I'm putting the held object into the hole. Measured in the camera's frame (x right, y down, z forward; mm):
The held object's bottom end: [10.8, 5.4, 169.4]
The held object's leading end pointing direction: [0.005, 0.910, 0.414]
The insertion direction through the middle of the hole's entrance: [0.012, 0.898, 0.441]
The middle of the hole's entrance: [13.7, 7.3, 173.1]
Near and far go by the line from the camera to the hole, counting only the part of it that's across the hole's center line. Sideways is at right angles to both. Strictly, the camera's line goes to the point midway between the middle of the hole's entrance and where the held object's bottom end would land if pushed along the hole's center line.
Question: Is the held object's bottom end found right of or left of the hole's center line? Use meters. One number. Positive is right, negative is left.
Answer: -0.0027

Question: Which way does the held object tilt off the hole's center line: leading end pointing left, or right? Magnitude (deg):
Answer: 0 degrees

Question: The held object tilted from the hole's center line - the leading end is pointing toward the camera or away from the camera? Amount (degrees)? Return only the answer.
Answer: toward, 2 degrees

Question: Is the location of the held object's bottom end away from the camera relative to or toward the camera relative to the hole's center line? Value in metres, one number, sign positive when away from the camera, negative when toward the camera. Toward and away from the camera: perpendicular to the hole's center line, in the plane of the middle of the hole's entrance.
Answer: -0.0027
